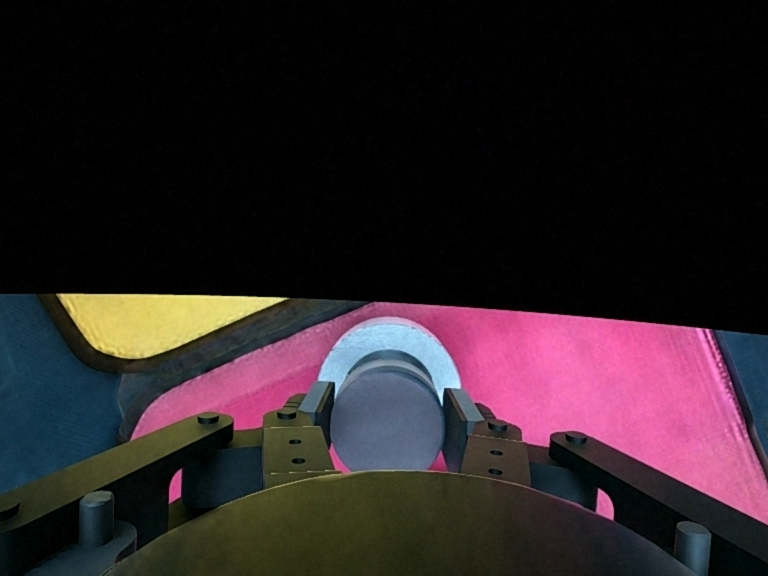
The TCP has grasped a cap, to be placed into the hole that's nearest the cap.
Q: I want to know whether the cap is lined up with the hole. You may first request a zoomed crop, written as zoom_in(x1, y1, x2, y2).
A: zoom_in(290, 330, 520, 560)
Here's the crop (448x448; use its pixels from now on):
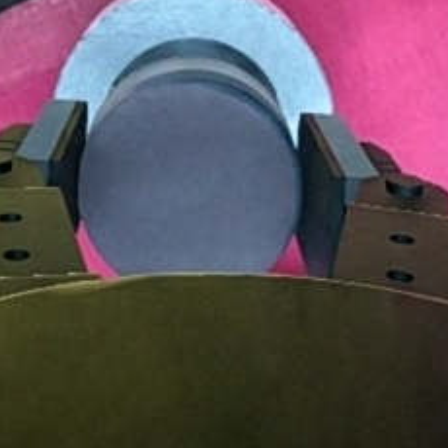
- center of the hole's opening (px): [192, 128]
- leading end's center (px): [189, 157]
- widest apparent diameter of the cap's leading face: 207 px
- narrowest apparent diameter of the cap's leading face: 203 px
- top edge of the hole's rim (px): [192, 37]
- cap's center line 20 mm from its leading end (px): [190, 193]
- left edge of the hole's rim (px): [101, 128]
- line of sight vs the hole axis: 15°
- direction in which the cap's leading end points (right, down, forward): [0.00, -0.05, 1.00]
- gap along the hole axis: 30.6 mm
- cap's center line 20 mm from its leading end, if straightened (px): [189, 193]
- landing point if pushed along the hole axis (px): [189, 116]

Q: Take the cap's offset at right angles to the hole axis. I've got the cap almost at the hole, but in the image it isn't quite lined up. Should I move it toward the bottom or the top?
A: bottom
